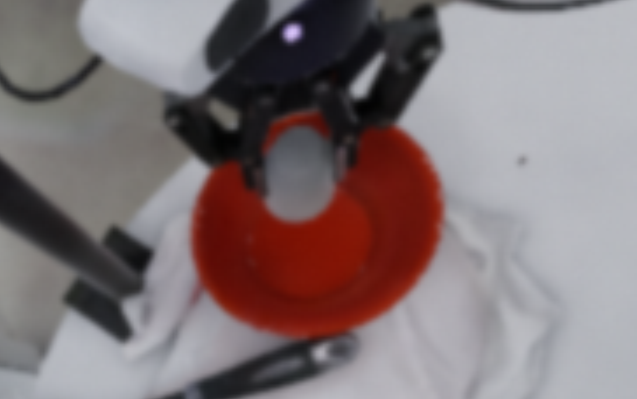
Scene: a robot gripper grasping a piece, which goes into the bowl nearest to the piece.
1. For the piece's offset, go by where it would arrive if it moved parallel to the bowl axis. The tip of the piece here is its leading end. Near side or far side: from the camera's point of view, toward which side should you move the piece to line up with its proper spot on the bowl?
Near side
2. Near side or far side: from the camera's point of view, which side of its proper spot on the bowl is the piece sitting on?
Far side
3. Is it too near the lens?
No
